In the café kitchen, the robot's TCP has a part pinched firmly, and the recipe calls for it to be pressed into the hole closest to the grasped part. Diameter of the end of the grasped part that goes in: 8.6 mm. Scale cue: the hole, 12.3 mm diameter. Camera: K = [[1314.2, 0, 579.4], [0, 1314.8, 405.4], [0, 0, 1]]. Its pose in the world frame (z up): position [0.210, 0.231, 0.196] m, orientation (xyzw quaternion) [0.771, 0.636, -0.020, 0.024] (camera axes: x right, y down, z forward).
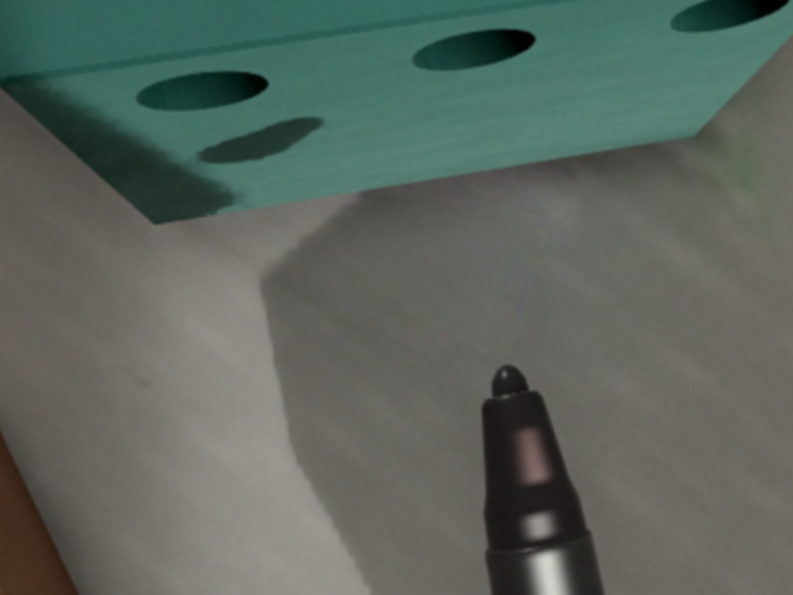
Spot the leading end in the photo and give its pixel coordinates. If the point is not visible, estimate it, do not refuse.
(505, 364)

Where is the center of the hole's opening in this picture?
(473, 50)

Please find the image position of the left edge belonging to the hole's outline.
(411, 61)

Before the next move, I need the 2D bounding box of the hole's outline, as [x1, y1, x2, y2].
[411, 28, 535, 70]

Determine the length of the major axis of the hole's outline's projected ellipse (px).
126 px

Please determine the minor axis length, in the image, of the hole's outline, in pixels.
36 px

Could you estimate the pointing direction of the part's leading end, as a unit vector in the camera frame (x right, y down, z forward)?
[-0.18, -0.98, -0.03]

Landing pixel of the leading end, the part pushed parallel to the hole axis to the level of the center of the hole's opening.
(445, 56)

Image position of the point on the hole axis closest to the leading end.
(533, 359)

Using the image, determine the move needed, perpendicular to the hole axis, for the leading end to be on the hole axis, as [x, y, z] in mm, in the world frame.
[0.0, 2.8, -0.1]

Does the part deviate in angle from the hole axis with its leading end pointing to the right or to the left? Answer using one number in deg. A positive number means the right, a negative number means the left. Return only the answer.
0

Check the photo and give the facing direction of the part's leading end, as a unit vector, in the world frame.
[-1.00, 0.01, 0.03]

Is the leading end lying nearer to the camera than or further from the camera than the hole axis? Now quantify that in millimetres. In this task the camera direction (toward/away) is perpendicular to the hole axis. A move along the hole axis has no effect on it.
Further, 0.2 mm

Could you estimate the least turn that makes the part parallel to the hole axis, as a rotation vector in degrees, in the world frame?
[0, -2, 1]

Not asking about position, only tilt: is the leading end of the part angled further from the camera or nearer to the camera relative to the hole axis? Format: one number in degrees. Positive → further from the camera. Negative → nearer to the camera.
-2

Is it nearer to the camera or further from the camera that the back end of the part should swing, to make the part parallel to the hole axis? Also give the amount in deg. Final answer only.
Nearer, 2 degrees

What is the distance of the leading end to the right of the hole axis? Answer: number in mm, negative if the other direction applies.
-2.8
